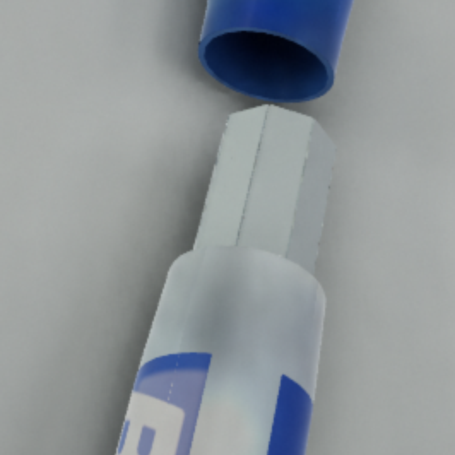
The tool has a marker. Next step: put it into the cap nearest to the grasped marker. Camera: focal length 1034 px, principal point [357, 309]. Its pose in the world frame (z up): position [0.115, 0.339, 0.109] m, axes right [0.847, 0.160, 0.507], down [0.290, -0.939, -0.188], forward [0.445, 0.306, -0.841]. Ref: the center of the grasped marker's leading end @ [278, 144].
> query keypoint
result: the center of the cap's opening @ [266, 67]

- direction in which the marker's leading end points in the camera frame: [0.13, -0.85, 0.50]
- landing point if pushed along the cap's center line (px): [294, 66]
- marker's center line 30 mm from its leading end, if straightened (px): [223, 409]

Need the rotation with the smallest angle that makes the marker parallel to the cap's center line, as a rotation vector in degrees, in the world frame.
[12, 0, 5]

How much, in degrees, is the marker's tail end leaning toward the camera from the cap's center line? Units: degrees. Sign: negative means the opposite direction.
13

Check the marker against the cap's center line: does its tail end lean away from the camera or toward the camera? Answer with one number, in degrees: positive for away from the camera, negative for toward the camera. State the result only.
-13

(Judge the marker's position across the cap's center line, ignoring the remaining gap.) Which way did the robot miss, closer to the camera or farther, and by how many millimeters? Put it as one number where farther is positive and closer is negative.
-1.6 mm

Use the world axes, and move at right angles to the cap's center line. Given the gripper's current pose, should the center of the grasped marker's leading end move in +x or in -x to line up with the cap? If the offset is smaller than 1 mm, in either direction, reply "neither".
-x

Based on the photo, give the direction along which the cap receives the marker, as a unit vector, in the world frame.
[0.00, 1.00, 0.00]

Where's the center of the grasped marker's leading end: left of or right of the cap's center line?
right

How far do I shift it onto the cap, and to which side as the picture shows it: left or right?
3.1 mm to the left
